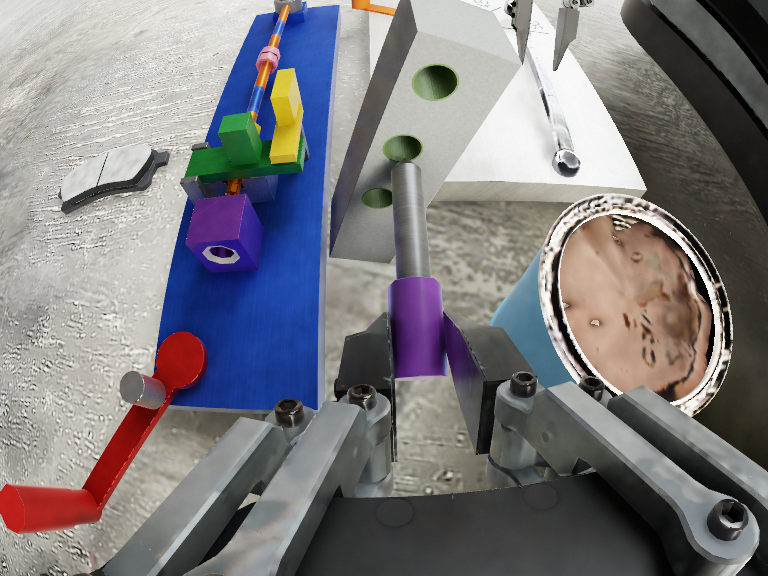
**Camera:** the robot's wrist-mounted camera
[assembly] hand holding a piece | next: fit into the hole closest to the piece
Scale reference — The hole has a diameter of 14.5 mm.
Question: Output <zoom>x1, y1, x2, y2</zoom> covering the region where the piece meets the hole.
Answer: <zoom>330, 90, 470, 230</zoom>
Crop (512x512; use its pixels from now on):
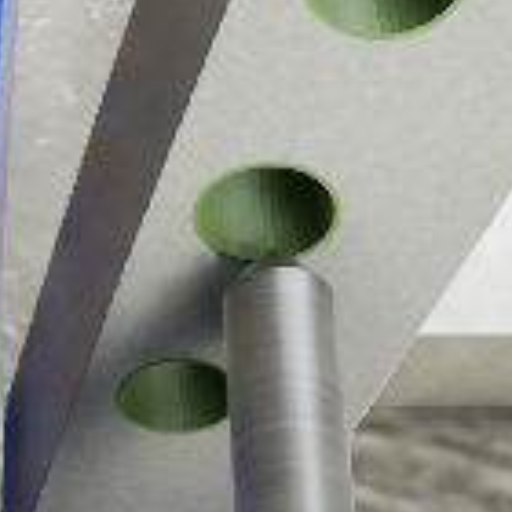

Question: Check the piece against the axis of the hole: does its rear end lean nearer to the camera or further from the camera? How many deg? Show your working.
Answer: Leading end at (274, 253)
30 mm back along its center line: (293, 493)
If it were straight, that would be at (295, 476)
The difference has a component of 17.7 px further from the camera
At about 5.56 px/mm, that's 17.7 / 5.56 = 3.2 mm
Its rear end leans asin(3.2 / 30) = 6° that way, so its leading end points nearer to the camera
=> 6° further

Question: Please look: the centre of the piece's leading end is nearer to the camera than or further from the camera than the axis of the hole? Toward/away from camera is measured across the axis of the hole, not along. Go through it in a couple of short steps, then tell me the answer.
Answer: Leading end at (274, 253), hole at (266, 215)
Gap along the axis ≈ 0.4 mm
Pushed straight in, it lands at (274, 250)
Its miss has a component of 36.0 px further from the camera
Scale that way ≈ 6.28 px/mm
Offset = 36.0 / 6.28 = 5.7 mm
=> further
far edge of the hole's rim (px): (271, 260)
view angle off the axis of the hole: 46°
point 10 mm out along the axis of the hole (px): (273, 283)
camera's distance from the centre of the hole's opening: 15.3 cm
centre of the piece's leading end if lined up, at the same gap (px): (267, 217)
